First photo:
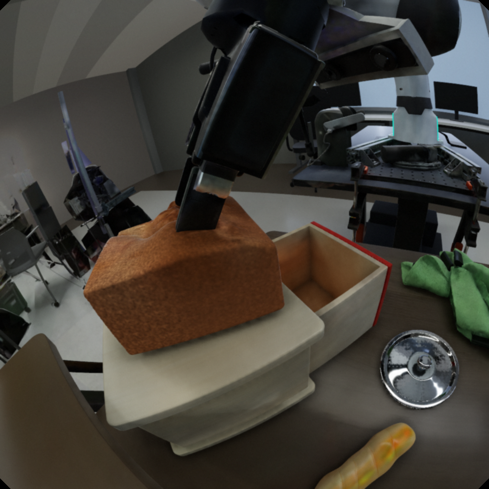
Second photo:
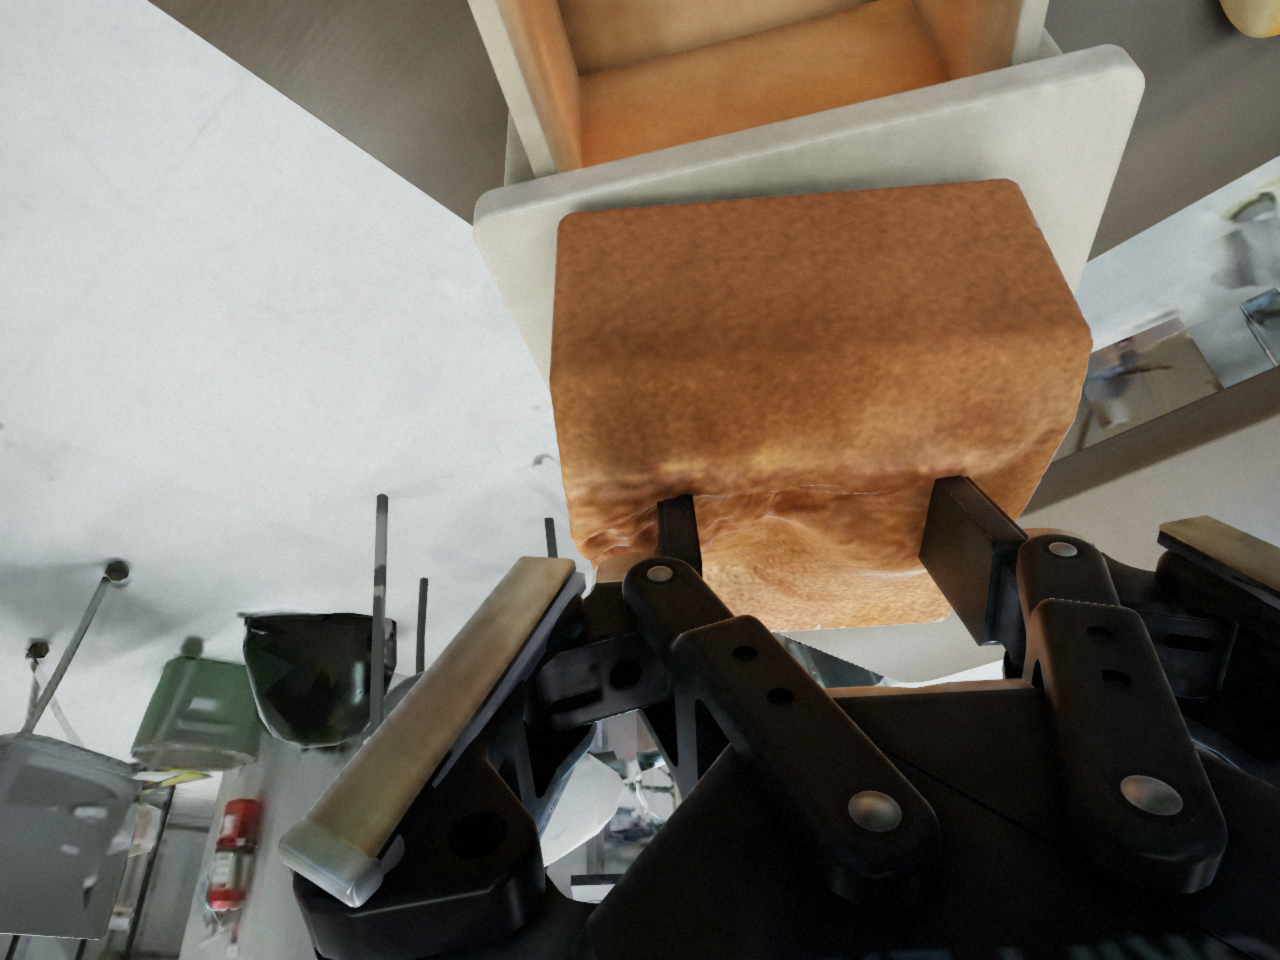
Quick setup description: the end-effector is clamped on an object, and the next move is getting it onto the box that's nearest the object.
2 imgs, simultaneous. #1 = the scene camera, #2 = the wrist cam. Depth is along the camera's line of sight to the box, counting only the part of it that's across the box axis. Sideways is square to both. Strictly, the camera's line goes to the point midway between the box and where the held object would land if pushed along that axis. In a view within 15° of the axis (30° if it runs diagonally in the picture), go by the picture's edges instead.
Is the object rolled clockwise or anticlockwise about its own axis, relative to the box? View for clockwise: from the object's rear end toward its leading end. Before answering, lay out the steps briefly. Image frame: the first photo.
Across its leading end, its midline runs from [136, 308] to [259, 269]
Matched to the box, that would run from [135, 315] to [255, 264]
So it's rolled about 9° clockwise
Answer: Clockwise
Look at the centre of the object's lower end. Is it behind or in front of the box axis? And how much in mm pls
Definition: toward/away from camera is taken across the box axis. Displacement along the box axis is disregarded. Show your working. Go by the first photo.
The first photo: leading end at [196, 290], box at [184, 308]
The second photo: leading end at [765, 359], box at [802, 375]
Let g be the gap along the axis, d the offset away from the first photo's camera, and s the offset to the right in the first photo
s ≈ 14.8 mm
In the first photo it looks 8.8 mm out along the axis: 0.75 g + 0.66 d - 0.04 s = 8.8
In the second photo it looks -8.8 mm across the axis (right is positive): -1.0 d + 0.07 s = -8.8
Solving: g = 3.9 mm, d = 9.8 mm
Answer: Behind, 9.8 mm
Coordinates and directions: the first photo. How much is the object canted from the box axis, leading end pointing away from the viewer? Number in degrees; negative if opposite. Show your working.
Leading end at [196, 290]
50 mm back along its center line: [174, 236]
If it were straight, that would be at [174, 236]
The difference has a component of 0.5 px away from the viewer
At about 0.6 px/mm, that's 0.5 / 0.6 = 0.8 mm
Its rear end leans asin(0.8 / 50) = 1° that way, so its leading end points toward the viewer
Answer: -1
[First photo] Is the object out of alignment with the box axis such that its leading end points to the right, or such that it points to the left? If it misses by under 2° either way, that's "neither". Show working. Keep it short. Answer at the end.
Leading end at [196, 290]
50 mm back along its center line: [174, 236]
If it were straight, that would be at [174, 236]
The difference has a component of 1.0 px to the right
At about 1.44 px/mm, that's 1.0 / 1.44 = 0.7 mm
Its rear end leans asin(0.7 / 50) = 1° that way, so its leading end points to the left
Answer: neither
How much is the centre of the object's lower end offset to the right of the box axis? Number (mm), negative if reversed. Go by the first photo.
14.8
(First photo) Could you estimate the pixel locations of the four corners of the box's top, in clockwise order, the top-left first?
[104, 291], [234, 235], [329, 325], [106, 428]
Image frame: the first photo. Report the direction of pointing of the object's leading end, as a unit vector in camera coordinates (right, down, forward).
[0.19, 0.84, 0.50]
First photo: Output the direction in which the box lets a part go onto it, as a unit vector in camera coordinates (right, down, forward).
[0.19, 0.83, 0.52]
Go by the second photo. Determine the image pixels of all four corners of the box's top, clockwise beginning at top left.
[461, 222], [1160, 60], [1017, 472], [619, 536]
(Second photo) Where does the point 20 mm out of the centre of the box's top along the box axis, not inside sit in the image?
[815, 429]
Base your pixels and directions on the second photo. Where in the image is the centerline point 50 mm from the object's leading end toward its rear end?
[792, 512]
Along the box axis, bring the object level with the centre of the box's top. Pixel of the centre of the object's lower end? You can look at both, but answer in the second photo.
[763, 349]
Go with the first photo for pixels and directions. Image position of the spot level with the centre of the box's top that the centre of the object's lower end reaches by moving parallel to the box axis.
[197, 293]
